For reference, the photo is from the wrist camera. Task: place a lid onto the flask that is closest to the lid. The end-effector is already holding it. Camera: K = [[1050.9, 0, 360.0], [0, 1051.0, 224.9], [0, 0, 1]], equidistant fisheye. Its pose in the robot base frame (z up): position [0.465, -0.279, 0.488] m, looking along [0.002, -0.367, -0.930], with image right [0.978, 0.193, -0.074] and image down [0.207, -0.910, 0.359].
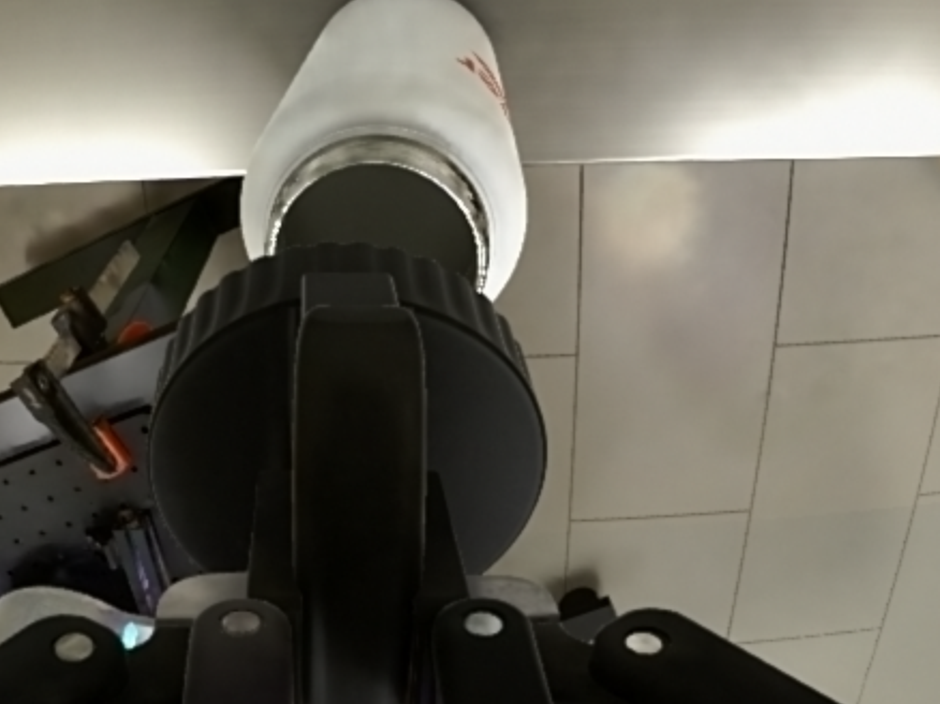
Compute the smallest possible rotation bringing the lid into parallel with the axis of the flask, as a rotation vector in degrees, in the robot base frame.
[0, -5, 0]
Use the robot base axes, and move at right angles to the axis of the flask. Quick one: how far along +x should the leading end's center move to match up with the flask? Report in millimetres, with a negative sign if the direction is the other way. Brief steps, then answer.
Move right ≈ 1.8 mm, along [1.00, 0.05, 0.00]
Move to the far side ≈ 13.9 mm, along [0.05, -1.00, 0.00]
x: 1.8 × 1.0 + 13.9 × 0.05 = 2.5 mm
=> 2.5
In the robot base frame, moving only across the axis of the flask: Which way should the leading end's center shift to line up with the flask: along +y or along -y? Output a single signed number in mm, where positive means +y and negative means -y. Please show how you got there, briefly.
Move right ≈ 1.8 mm, along [1.00, 0.05, 0.00]
Move to the far side ≈ 13.9 mm, along [0.05, -1.00, 0.00]
y: 1.8 × 0.05 + 13.9 × -1.0 = -13.8 mm
=> -13.8
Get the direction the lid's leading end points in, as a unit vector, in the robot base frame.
[-0.09, 0.00, -1.00]
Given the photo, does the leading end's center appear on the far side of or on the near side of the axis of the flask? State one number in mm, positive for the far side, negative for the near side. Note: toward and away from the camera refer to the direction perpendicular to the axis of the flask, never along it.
-13.9
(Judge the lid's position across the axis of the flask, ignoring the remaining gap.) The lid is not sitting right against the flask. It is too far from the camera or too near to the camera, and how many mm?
Too near to the camera, by 13.9 mm.
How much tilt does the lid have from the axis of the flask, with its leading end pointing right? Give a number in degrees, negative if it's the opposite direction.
-5
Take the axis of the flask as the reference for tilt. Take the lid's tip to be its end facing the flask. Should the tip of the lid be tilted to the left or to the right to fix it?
The tip should be tilted to the right.
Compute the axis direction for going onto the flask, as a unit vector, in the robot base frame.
[0.00, 0.00, -1.00]
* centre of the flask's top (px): (375,262)
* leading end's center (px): (343,408)
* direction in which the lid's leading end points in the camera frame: [-0.02, -0.38, 0.93]
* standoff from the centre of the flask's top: 102.1 mm
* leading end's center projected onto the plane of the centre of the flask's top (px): (376,215)
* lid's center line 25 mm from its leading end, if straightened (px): (330,485)
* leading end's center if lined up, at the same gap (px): (343,470)
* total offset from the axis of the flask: 14.0 mm
